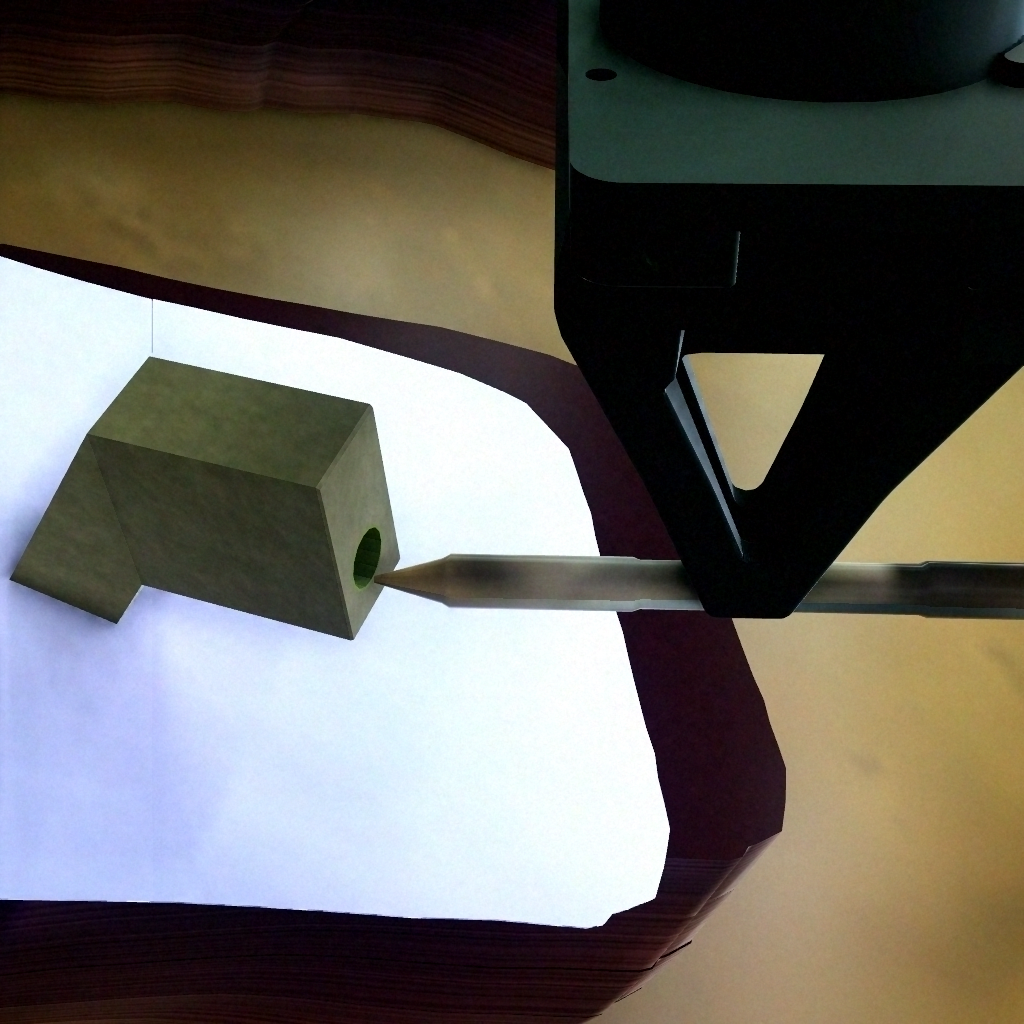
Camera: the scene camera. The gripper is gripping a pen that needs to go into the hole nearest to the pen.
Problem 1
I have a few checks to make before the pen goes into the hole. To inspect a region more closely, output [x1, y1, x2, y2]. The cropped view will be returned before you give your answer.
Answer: [340, 440, 590, 690]
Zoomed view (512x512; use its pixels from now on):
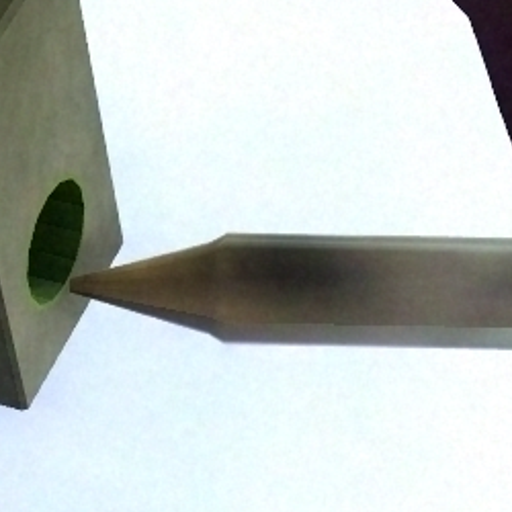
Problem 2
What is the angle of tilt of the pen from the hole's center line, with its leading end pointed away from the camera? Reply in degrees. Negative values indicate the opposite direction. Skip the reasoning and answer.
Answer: -16
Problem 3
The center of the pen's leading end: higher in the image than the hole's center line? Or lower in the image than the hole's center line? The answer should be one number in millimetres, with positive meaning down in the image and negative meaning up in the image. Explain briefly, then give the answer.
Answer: Leading end at (70, 285), hole at (56, 241)
Gap along the axis ≈ 1.2 mm
Pushed straight in, it lands at (57, 282)
Its miss has a component of 39.0 px down in the image
Scale that way ≈ 11.77 px/mm
Offset = 39.0 / 11.77 = 3.3 mm
Answer: 3.3
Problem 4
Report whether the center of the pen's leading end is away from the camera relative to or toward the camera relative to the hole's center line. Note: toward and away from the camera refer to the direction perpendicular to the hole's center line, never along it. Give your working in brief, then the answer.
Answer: Leading end at (70, 285), hole at (56, 241)
Gap along the axis ≈ 1.2 mm
Pushed straight in, it lands at (57, 282)
Its miss has a component of 11.7 px away from the camera
Scale that way ≈ 4.42 px/mm
Offset = 11.7 / 4.42 = 2.6 mm
Answer: Away
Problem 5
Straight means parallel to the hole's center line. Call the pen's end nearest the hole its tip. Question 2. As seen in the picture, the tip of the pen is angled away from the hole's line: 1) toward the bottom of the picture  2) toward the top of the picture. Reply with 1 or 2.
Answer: 1
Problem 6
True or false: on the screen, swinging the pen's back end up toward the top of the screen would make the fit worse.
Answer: True
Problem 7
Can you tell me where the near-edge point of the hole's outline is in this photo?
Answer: (32, 235)
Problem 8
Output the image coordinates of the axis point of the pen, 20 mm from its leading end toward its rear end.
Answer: (304, 289)
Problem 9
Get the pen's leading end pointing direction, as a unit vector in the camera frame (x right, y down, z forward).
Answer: [-1.00, -0.02, 0.01]
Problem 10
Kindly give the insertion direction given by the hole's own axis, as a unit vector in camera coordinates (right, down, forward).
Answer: [-0.93, -0.22, 0.30]
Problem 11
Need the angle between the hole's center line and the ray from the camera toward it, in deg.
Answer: 68°
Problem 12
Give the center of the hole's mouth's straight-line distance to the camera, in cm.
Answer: 27.3 cm
